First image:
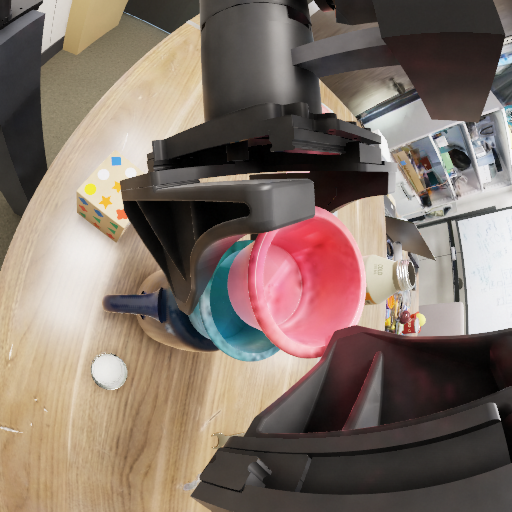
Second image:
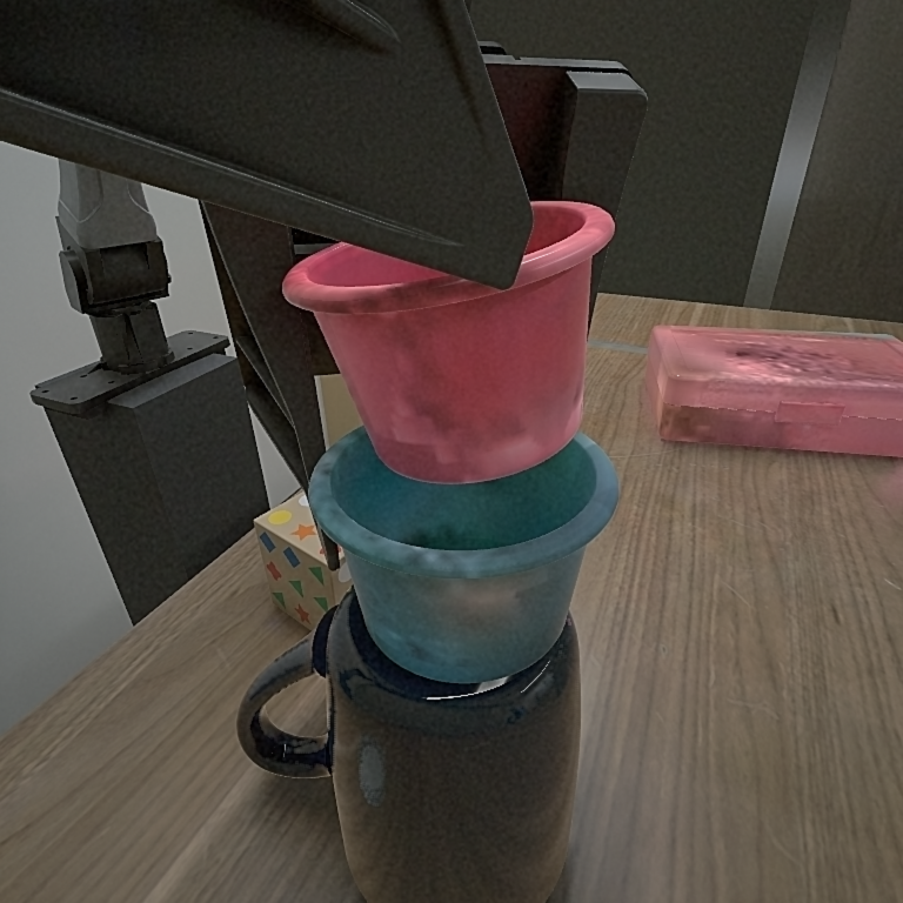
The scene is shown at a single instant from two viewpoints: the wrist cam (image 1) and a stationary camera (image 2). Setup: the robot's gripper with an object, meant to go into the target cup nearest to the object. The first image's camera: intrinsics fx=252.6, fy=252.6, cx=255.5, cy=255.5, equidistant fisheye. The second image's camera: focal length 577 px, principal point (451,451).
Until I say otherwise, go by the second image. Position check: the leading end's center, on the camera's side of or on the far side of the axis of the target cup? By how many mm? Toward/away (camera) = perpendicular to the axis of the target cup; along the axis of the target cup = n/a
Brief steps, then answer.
The second image: leading end at (476,425), target cup at (462,466)
The first image: leading end at (267,285), target cup at (257,300)
Let g be the gap along the axis, d the offset away from the second image's camera, and s the offset to the right in the second image
s ≈ 3.6 mm
In the second image it looks 10.4 mm out along the axis: 0.85 g + 0.53 d - 0.01 s = 10.4
In the first image it looks -8.6 mm across the axis (down is positive): -1.0 d - 0.09 s = -8.6
Solving: g = 7.1 mm, d = 8.3 mm
So: far side, 8.3 mm
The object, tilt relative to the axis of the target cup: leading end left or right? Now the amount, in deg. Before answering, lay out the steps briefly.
Leading end at (476,425)
30 mm back along its center line: (456,312)
If it were straight, that would be at (477,309)
The difference has a component of 21.6 px left
At about 4.35 px/mm, that's 21.6 / 4.35 = 5.0 mm
Its tail end leans asin(5.0 / 30) = 10° that way, so its leading end points right
So: right, 10°
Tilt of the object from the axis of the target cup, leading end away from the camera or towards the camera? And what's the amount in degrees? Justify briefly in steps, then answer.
Leading end at (476,425)
30 mm back along its center line: (456,312)
If it were straight, that would be at (477,309)
The difference has a component of 1.0 px towards the camera
At about 1.28 px/mm, that's 1.0 / 1.28 = 0.8 mm
Its tail end leans asin(0.8 / 30) = 2° that way, so its leading end points away from the camera
So: away, 2°
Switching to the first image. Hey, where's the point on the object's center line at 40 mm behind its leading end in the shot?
(312,281)
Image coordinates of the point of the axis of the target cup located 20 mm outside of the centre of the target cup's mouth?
(279,298)
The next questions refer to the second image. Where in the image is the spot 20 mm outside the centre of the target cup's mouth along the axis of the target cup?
(462,393)
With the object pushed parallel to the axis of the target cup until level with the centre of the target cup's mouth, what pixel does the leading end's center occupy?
(476,449)
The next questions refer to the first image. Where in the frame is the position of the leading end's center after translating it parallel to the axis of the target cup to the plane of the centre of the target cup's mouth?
(260,286)
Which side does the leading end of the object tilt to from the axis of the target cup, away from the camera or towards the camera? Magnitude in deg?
away, 9°
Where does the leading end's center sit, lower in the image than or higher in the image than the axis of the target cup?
higher
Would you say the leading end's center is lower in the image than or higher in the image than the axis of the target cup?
higher
